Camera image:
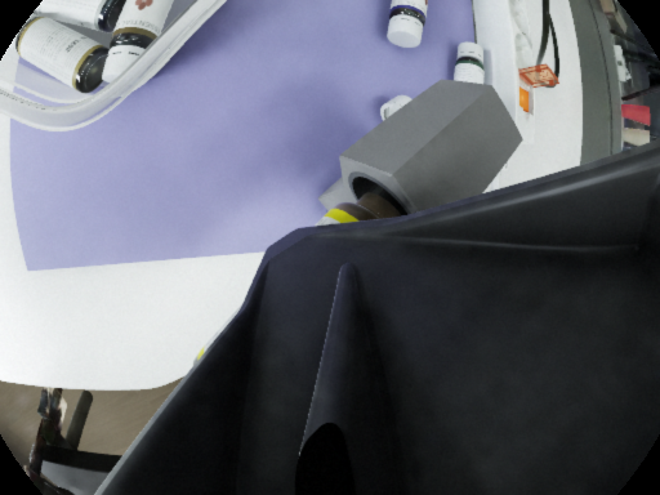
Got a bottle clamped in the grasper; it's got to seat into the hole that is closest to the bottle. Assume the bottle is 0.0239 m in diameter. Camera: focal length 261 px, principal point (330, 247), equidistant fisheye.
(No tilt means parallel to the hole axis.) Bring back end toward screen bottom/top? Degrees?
Toward screen top, 4°
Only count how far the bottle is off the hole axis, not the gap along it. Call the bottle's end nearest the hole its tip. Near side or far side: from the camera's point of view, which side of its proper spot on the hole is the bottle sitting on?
Near side
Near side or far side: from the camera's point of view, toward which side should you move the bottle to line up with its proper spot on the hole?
Far side
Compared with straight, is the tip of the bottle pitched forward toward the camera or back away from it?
The tip is pitched back away from the camera.
